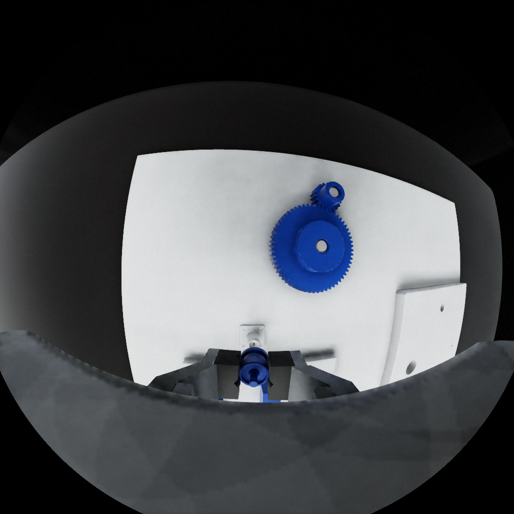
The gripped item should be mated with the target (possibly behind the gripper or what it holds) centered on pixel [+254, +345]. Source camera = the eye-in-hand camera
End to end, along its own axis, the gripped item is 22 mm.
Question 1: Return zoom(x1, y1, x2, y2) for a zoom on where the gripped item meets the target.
zoom(230, 310, 330, 410)
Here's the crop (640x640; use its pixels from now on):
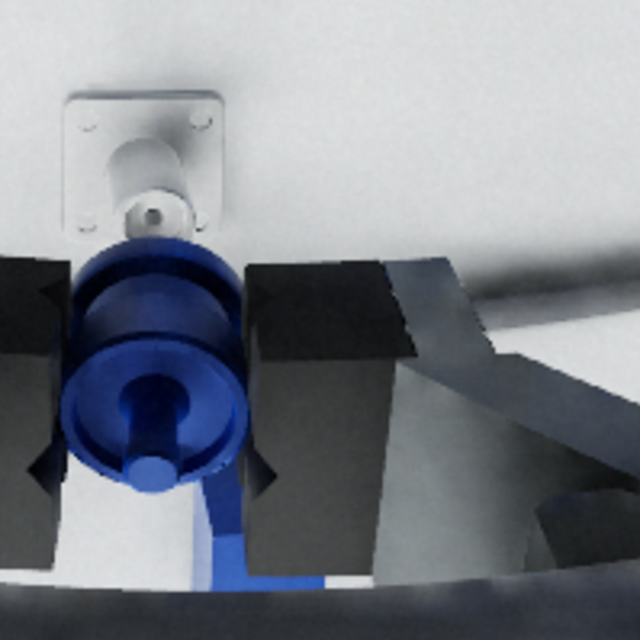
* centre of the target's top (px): (155, 225)
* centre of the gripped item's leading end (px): (156, 314)
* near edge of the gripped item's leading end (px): (139, 234)
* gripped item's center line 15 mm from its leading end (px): (153, 416)
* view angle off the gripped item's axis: 28.6°
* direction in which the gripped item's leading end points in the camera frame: [0.00, 0.03, 1.00]
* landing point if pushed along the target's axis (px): (133, 192)
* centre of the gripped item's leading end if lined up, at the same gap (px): (184, 353)
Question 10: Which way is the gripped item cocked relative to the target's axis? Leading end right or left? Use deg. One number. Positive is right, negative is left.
5.8
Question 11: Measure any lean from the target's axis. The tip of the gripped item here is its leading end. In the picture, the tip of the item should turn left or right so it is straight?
left
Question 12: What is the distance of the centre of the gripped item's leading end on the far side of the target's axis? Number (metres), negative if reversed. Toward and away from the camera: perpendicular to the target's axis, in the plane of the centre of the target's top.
-0.0040
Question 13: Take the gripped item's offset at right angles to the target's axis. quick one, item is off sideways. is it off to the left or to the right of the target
to the left
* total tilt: 5.8°
